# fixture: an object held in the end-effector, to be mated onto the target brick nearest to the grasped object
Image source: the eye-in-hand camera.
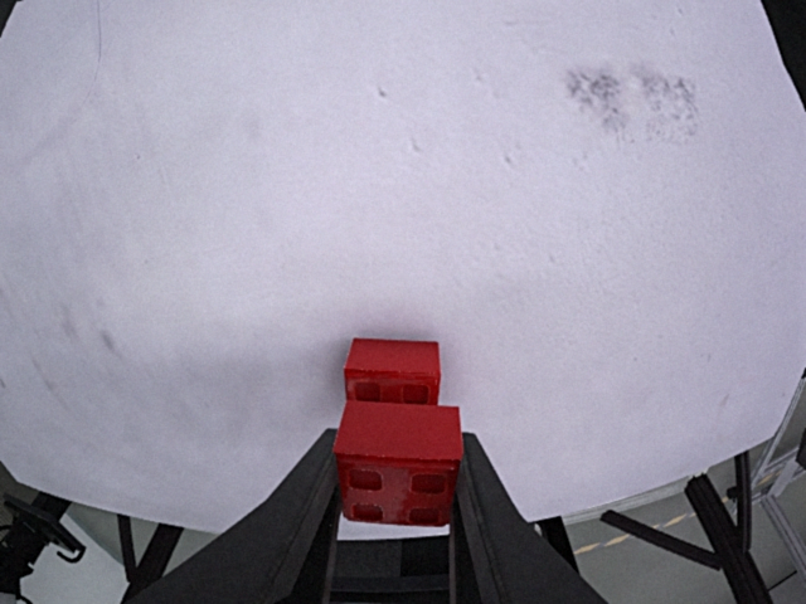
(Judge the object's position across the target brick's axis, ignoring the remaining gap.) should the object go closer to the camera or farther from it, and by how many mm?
farther from the camera, 3 mm
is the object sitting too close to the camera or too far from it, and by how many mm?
too close to the camera, 3 mm
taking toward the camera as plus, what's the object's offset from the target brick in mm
+3 mm
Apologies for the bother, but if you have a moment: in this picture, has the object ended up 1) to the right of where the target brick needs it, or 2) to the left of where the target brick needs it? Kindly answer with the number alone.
1
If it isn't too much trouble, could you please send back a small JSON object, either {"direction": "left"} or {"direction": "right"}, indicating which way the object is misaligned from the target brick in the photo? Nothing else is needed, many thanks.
{"direction": "right"}
